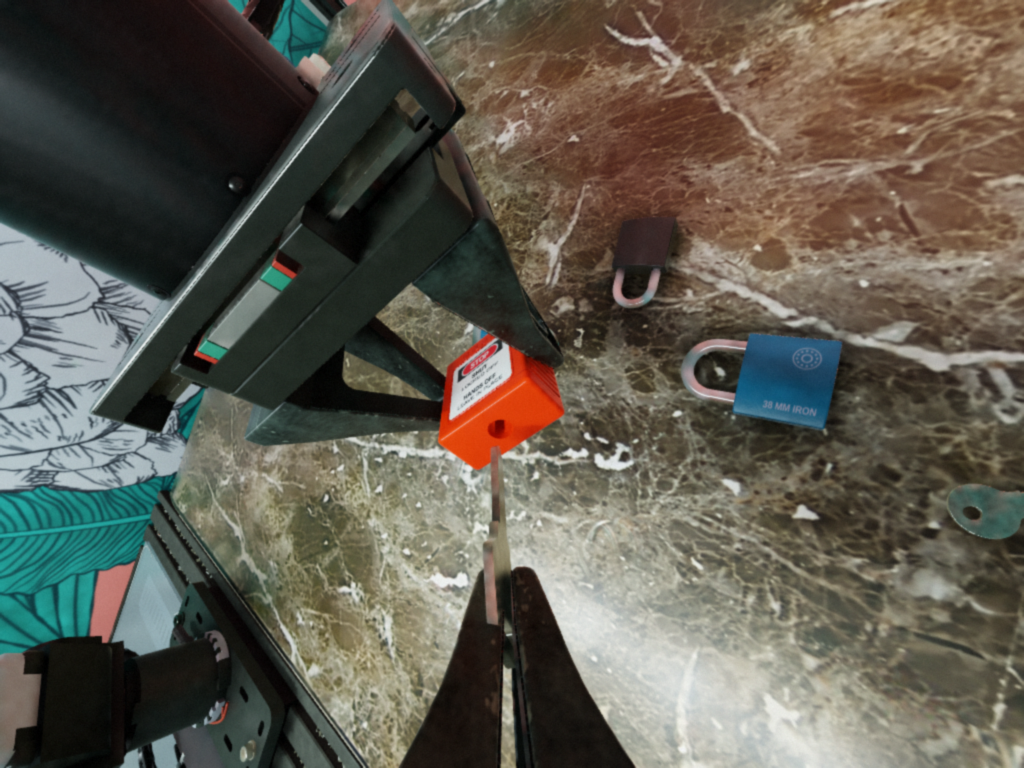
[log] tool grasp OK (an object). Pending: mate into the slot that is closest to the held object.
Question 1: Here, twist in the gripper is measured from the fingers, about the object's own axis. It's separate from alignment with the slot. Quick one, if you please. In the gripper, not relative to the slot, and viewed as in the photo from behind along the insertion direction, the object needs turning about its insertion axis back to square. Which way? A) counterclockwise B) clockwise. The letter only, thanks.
B
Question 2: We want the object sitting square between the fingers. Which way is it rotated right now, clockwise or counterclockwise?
Right now it's rotated counterclockwise, by 14°.
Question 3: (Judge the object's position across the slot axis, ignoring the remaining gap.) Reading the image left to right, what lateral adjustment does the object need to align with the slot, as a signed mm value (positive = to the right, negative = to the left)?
+1.6 mm
